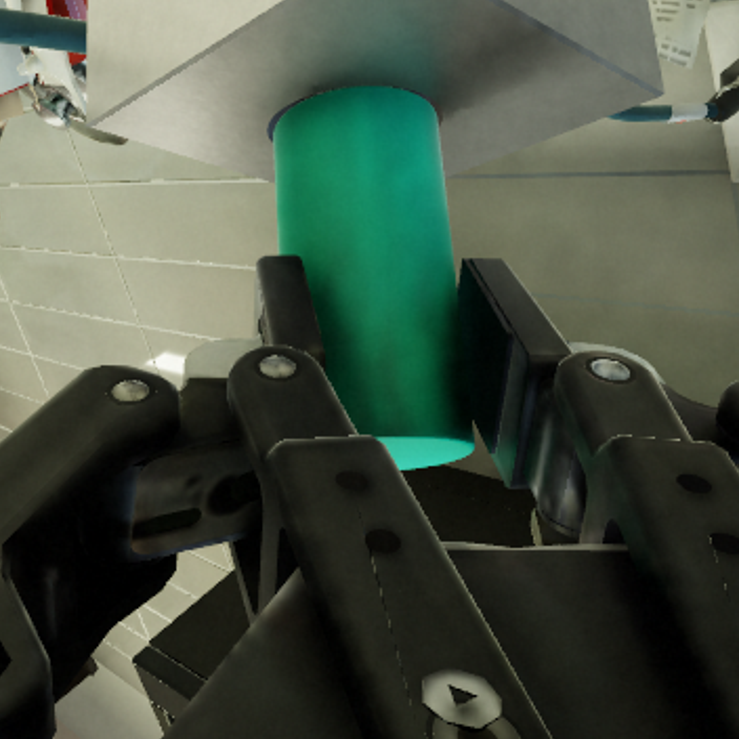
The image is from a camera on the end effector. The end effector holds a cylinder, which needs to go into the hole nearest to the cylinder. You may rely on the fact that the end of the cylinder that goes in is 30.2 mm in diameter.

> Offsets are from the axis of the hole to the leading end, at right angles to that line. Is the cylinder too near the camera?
Yes
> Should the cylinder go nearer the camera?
No
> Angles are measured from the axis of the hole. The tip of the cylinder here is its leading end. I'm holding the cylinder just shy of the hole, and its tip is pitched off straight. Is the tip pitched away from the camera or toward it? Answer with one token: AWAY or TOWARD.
AWAY
